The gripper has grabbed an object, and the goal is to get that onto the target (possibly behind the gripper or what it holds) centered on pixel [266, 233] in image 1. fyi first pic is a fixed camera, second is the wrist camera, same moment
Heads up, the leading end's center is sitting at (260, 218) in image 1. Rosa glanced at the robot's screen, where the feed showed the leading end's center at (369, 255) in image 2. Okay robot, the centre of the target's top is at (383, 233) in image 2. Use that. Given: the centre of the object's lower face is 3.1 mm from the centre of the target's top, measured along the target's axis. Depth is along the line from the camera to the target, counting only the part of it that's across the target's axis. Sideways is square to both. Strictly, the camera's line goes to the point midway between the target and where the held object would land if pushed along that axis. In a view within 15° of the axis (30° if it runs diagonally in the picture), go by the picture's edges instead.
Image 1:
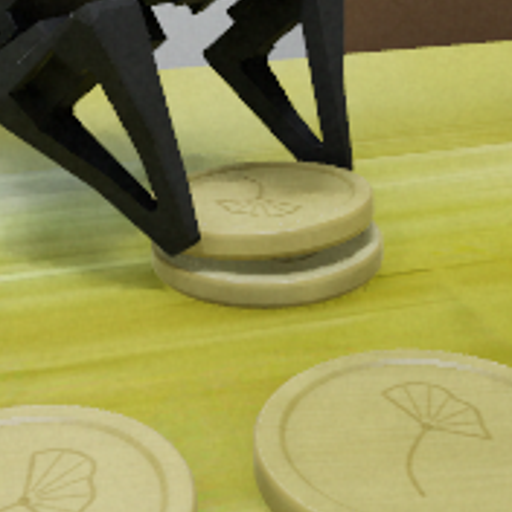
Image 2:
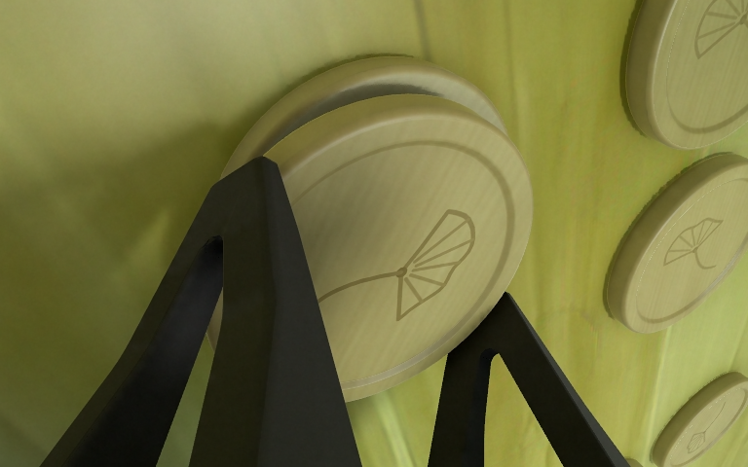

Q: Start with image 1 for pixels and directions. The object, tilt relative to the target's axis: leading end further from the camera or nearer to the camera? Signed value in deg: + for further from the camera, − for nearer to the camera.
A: -2
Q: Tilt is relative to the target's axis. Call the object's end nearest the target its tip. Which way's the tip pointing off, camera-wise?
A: Toward the camera.
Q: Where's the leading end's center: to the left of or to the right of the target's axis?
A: left
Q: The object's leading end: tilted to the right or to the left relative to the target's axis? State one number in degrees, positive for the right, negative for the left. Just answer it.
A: 2
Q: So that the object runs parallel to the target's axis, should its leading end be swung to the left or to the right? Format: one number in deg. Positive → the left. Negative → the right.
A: 2
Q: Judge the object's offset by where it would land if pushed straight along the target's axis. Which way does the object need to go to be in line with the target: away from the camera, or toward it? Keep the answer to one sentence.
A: It needs to go toward the camera.
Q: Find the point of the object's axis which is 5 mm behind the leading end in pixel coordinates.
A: (259, 204)
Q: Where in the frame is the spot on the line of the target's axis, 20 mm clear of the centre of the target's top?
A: (265, 176)
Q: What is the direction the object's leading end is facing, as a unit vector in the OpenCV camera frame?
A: [0.06, 0.98, 0.20]
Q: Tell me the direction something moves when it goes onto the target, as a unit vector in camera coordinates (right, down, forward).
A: [0.02, 0.97, 0.24]
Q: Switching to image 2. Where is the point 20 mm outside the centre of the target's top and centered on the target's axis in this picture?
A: (431, 282)
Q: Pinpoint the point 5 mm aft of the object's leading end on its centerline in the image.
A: (379, 268)
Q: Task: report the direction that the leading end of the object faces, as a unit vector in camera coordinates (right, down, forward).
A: [-0.44, -0.55, 0.71]
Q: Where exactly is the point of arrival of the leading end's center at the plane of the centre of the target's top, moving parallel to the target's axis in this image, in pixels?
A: (363, 247)
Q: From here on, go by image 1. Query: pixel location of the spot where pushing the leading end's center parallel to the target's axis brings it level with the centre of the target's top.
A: (260, 227)
